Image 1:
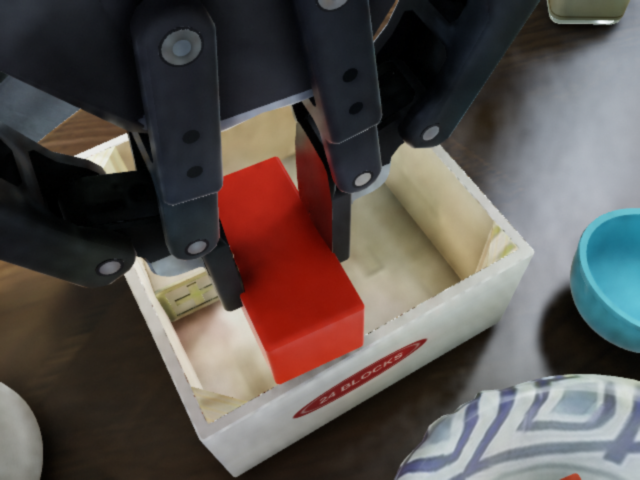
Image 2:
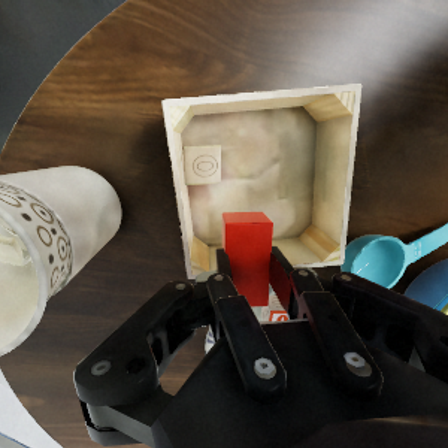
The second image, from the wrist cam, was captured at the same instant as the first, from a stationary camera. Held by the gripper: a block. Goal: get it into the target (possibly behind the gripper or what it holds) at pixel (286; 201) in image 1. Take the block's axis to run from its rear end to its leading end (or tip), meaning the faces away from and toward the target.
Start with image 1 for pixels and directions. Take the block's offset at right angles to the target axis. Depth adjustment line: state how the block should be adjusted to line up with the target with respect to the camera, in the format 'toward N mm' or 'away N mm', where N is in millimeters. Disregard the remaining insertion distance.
away 43.2 mm

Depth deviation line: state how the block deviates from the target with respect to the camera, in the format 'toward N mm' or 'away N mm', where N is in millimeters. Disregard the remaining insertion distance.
toward 43.2 mm

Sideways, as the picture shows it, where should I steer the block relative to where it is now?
Further right

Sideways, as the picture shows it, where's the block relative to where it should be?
Too far left
